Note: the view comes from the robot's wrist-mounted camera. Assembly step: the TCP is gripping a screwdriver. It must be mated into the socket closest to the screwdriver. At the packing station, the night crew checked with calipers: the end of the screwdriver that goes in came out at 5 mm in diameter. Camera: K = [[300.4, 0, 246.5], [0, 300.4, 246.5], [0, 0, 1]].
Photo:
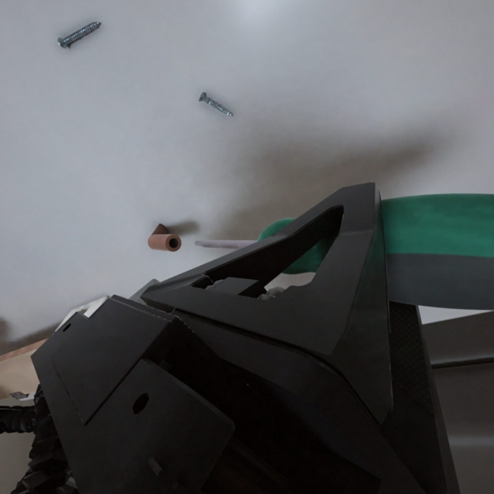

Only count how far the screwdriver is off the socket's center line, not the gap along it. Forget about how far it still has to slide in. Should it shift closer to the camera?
No
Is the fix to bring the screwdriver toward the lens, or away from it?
Away from the lens, 3.8 mm.
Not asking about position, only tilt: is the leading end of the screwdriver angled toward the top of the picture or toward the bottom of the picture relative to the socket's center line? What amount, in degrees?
1° down
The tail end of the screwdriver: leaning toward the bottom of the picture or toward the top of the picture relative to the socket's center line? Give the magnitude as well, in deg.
1° up
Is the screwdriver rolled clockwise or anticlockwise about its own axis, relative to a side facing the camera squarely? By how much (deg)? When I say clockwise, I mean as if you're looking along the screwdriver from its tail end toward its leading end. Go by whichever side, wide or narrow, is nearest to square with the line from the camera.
Hard to tell from this view: probably between 9° clockwise and 32° anticlockwise. I'd look again from closer, or from another side.
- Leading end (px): (195, 243)
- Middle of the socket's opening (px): (173, 243)
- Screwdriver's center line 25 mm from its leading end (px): (214, 243)
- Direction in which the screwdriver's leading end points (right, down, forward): [-0.63, -0.02, 0.78]
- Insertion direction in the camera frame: [-0.62, -0.03, 0.78]
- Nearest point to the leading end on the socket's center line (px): (199, 244)
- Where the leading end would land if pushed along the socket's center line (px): (169, 242)
